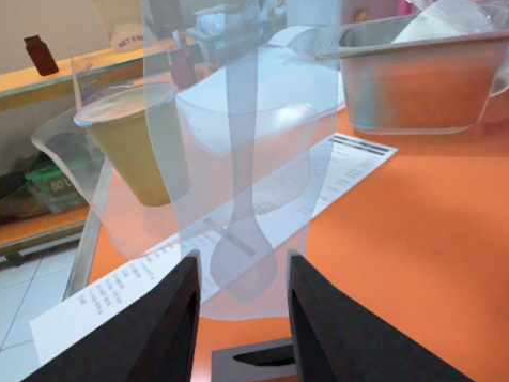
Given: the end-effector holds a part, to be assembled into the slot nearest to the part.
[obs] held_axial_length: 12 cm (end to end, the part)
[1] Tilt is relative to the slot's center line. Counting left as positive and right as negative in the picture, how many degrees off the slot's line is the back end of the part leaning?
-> -11°
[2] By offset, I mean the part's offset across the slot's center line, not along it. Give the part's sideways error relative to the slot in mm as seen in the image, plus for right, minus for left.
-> -13.6 mm
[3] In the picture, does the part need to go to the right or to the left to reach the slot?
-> It needs to go to the right.
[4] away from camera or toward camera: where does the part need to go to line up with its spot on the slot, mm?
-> toward camera, 4.6 mm
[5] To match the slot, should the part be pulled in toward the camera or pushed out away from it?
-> Pulled in
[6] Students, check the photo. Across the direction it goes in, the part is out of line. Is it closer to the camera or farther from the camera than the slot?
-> Farther
